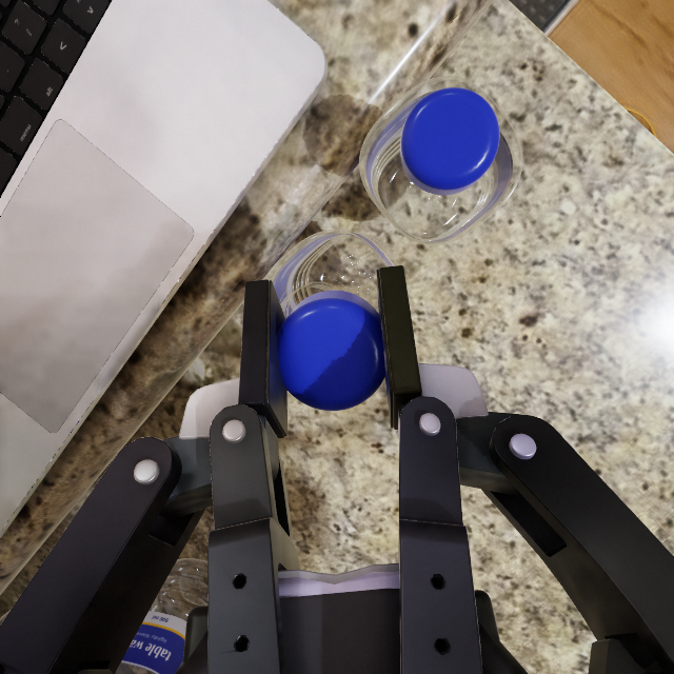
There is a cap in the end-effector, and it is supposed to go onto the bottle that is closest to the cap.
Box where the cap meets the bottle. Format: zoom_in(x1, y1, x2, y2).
zoom_in(260, 180, 500, 420)
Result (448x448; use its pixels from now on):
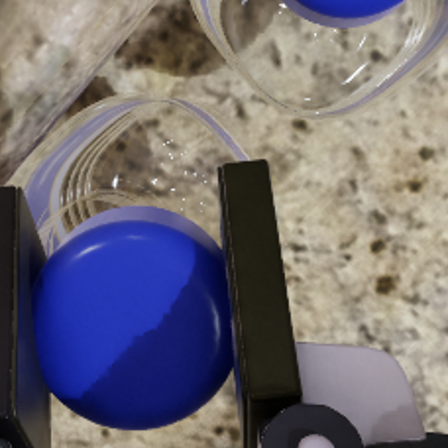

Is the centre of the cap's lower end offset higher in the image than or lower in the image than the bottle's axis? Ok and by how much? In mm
1 mm lower

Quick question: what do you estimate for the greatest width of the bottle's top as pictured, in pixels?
132

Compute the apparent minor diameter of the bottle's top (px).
125

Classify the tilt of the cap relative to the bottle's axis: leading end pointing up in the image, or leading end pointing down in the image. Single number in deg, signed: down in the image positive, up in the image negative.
0

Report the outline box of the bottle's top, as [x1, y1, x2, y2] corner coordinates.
[30, 200, 158, 328]

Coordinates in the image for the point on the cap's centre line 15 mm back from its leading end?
(133, 325)

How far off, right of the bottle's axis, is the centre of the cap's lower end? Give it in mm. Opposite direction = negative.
13

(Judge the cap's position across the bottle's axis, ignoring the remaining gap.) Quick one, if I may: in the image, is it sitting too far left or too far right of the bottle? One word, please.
right

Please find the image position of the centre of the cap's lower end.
(138, 303)

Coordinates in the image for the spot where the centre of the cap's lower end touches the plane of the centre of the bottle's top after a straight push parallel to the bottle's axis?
(162, 269)

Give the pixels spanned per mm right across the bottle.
5.1

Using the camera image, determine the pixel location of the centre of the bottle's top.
(93, 265)

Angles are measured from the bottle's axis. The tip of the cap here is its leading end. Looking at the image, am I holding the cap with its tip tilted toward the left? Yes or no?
Yes

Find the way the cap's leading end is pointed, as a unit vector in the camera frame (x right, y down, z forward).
[0.05, -0.20, 0.98]

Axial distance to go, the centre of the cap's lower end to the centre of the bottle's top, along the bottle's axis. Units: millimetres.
Can't tell exactly from nearly end-on: roughly 19 to 38 mm. A look from the side would settle it.
